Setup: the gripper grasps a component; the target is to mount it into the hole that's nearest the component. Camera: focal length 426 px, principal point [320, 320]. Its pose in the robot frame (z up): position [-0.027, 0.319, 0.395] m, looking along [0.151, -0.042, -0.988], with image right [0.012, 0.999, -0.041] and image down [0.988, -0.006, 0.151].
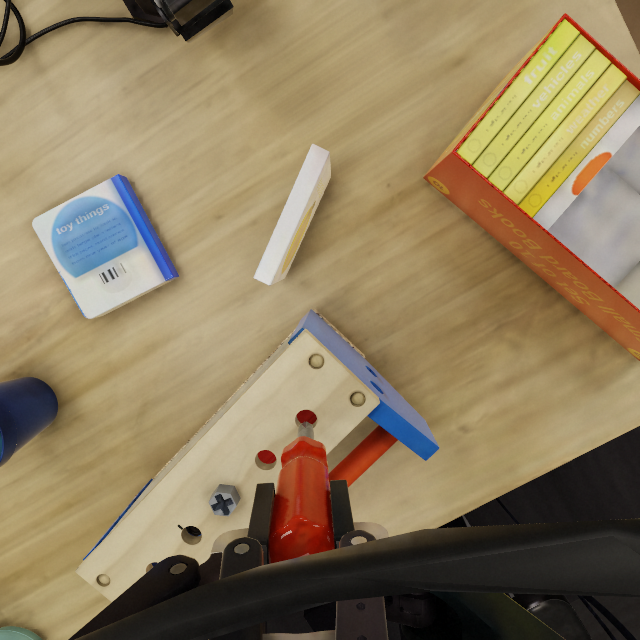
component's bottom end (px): [306, 424]
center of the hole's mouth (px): [306, 420]
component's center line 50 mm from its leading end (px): [305, 456]
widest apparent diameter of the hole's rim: 22 px
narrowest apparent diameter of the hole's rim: 21 px
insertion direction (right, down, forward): [0.04, -0.15, 0.99]
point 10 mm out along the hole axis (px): [305, 426]
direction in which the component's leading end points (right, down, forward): [-0.02, -0.10, 0.99]
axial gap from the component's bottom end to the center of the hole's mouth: 9 mm
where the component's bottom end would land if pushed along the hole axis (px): [307, 418]
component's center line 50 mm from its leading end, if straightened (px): [299, 461]

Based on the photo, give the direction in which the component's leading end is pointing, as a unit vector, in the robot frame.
[0.05, -0.06, -1.00]

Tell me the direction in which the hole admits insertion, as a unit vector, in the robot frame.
[0.00, 0.00, -1.00]

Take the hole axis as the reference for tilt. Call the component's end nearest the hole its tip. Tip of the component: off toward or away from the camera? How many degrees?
Away, 3.5°

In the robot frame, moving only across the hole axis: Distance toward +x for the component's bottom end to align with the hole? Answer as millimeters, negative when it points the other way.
1

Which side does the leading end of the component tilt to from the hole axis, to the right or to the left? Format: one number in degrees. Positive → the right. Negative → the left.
-3.0

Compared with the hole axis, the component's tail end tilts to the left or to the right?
right

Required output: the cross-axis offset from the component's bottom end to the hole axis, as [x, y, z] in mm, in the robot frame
[1.0, -0.6, 0.0]
